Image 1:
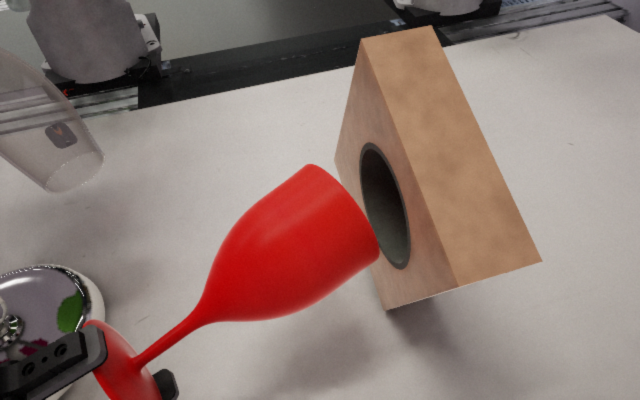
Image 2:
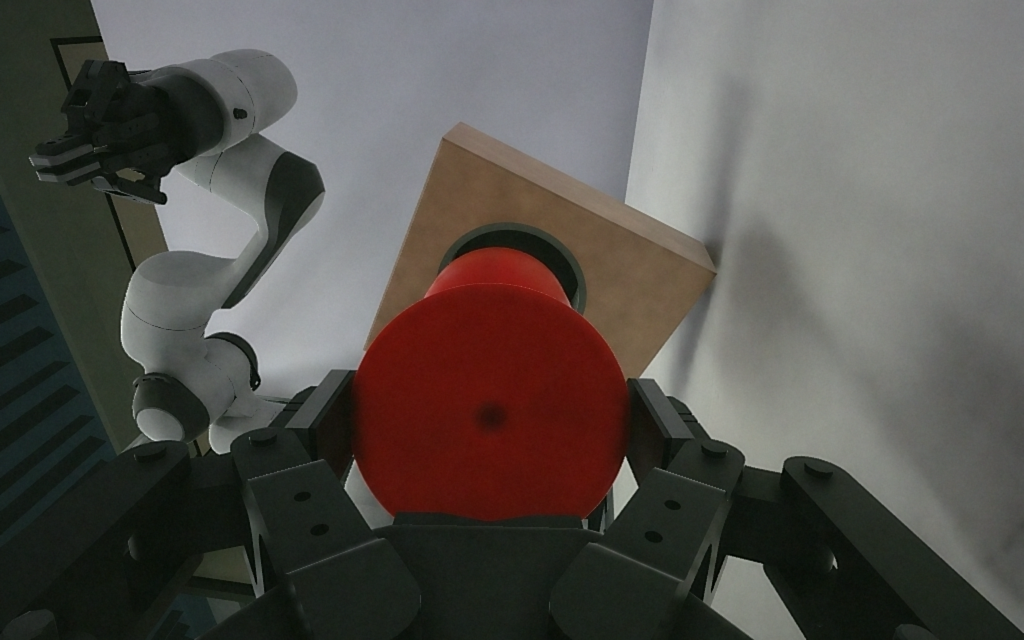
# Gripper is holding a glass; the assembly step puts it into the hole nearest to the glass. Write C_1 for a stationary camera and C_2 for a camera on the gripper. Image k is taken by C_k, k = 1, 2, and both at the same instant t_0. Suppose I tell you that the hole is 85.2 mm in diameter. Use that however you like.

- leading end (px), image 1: (339, 213)
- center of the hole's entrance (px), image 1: (381, 206)
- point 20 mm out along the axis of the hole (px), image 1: (355, 213)
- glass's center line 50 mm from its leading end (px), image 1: (282, 255)
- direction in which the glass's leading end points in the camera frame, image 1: [0.78, -0.56, 0.28]
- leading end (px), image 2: (496, 320)
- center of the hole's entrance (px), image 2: (510, 294)
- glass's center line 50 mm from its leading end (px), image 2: (495, 337)
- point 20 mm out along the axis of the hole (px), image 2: (505, 310)
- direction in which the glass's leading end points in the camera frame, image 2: [-0.02, -0.16, 0.99]
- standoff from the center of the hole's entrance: 32.1 mm
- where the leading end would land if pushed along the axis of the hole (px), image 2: (504, 295)
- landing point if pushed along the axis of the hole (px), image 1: (381, 202)
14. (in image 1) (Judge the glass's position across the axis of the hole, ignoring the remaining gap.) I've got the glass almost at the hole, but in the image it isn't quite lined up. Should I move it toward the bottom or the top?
bottom
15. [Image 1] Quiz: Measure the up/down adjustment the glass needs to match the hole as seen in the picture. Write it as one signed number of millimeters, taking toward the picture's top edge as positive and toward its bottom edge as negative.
-2.8 mm
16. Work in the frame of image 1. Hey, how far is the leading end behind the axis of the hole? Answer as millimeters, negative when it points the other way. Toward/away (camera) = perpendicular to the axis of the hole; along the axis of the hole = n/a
-2.5
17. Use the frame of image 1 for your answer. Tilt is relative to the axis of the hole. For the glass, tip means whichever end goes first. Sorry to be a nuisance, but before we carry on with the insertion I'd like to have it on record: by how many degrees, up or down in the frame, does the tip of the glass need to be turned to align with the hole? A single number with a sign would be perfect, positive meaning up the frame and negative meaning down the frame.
-21°
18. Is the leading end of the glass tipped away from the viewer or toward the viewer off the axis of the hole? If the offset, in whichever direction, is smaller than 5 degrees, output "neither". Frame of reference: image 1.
away
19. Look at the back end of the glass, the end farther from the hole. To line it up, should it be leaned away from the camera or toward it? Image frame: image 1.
Away
